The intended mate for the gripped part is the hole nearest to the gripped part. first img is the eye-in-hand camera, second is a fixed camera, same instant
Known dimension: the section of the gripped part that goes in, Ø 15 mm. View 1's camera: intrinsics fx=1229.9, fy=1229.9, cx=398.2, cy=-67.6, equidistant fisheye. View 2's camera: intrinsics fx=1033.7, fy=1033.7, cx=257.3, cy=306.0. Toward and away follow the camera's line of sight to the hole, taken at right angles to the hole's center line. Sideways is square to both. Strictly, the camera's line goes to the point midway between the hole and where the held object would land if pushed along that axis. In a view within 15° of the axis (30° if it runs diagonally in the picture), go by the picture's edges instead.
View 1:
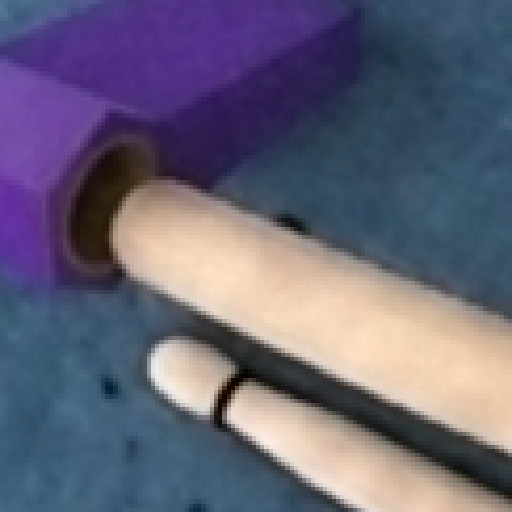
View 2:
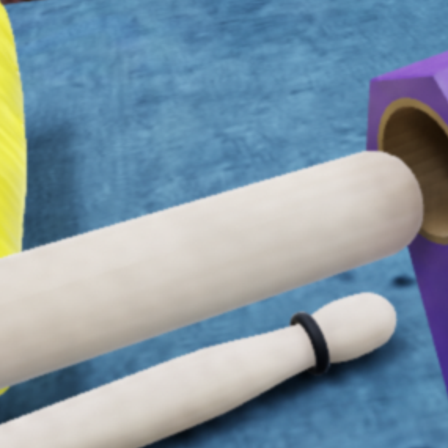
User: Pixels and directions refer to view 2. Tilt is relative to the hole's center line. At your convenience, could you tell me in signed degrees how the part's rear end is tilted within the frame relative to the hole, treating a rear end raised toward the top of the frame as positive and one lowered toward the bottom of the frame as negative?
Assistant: +5°

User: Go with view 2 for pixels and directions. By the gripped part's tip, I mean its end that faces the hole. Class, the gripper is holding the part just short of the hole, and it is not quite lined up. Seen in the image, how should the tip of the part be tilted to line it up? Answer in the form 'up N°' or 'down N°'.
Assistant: up 5°

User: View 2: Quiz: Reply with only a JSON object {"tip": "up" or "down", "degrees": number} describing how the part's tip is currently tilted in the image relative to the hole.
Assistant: {"tip": "down", "degrees": 5}

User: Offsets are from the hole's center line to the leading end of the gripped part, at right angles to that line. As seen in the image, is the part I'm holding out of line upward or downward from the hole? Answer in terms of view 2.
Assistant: downward

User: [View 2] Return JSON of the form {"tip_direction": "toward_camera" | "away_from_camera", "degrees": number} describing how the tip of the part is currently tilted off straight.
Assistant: {"tip_direction": "away_from_camera", "degrees": 3}

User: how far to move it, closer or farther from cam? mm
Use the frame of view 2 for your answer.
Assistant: closer, 3.7 mm

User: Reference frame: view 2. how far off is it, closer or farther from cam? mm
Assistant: farther, 3.7 mm
